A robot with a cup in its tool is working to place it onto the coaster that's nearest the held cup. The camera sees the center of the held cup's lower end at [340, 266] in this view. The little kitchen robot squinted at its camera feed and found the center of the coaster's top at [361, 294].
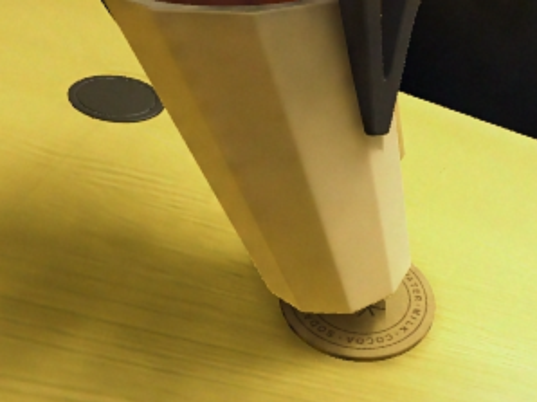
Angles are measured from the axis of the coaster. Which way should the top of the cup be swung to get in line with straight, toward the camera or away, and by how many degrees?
Toward the camera, 6°
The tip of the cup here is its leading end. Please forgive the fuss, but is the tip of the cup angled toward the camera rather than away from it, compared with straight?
Yes
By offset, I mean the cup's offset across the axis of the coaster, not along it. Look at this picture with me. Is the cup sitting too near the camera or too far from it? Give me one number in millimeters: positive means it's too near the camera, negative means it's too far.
+2.3 mm
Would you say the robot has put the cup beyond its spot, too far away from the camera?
No
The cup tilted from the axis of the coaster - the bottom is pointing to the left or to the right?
right
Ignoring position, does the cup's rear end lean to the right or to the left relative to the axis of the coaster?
left
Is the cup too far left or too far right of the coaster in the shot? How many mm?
Left, 10.7 mm
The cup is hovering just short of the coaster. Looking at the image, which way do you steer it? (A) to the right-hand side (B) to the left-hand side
A
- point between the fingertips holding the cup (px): [278, 118]
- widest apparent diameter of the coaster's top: 159 px
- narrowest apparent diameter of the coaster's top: 115 px
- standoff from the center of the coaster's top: 23.6 mm
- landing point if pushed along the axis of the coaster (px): [344, 297]
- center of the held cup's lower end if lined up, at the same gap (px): [359, 264]
